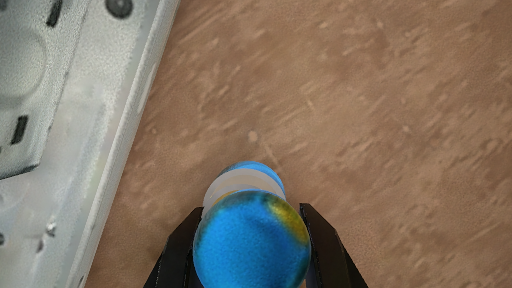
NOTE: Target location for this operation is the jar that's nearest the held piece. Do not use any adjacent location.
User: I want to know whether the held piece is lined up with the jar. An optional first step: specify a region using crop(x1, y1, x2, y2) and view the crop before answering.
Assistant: crop(170, 118, 340, 288)
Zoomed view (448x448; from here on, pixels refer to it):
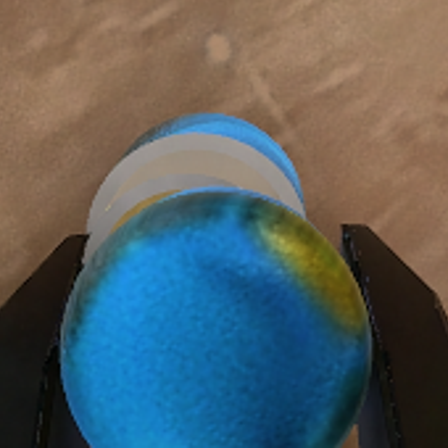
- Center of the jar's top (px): x=188, y=279
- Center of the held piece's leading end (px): x=218, y=323
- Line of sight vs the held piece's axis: 10°
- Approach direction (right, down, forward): [0.04, -0.10, 0.99]
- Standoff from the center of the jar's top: 4 mm
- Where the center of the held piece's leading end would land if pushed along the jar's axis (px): x=219, y=312
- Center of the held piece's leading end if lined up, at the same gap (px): x=185, y=289
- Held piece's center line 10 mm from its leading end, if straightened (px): x=214, y=353
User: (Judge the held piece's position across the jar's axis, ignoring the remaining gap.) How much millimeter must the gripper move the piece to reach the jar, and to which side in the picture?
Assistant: 5 mm to the left
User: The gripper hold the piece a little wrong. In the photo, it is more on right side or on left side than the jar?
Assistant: Right side
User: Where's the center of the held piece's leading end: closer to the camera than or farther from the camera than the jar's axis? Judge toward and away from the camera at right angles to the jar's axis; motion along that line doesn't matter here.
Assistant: Farther
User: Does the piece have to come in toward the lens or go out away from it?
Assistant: in
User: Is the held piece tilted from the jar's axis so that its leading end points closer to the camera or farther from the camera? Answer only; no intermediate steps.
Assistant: Farther
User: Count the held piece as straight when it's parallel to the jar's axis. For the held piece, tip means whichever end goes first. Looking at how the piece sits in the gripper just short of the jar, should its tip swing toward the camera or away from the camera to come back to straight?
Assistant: Its tip should swing 10° toward the camera.
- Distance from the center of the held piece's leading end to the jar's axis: 6 mm
